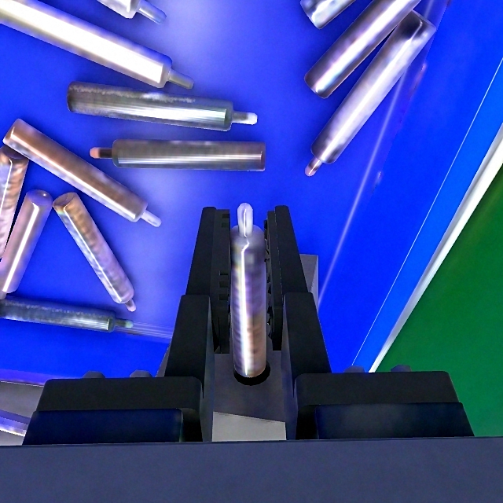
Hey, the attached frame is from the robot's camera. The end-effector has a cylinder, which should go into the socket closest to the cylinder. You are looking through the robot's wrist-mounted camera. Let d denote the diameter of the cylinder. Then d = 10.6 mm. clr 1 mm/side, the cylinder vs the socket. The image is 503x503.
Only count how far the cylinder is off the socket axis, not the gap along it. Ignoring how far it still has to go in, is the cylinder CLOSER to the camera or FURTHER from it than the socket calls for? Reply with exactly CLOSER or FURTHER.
FURTHER

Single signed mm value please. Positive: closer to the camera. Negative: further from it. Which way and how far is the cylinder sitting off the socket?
-0.7

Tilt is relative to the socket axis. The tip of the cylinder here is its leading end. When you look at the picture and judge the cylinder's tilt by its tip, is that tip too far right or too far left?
The tip is too far left.

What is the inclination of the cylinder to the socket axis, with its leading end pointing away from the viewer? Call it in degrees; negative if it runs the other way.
-1

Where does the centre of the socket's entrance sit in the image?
[251, 369]

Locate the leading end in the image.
[250, 365]

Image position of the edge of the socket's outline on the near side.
[253, 385]

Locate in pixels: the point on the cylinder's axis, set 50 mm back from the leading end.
[246, 250]

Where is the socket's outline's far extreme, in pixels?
[249, 354]

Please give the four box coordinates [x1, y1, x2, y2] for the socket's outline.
[232, 354, 270, 385]

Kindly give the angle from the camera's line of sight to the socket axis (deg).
38 degrees

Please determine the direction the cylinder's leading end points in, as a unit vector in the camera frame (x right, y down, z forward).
[0.02, 0.78, 0.63]

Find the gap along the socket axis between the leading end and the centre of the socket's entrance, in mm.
1.5 mm

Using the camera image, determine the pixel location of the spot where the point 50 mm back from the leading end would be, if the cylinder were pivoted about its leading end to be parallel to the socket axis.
[235, 252]

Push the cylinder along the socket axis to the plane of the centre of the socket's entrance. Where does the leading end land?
[250, 368]
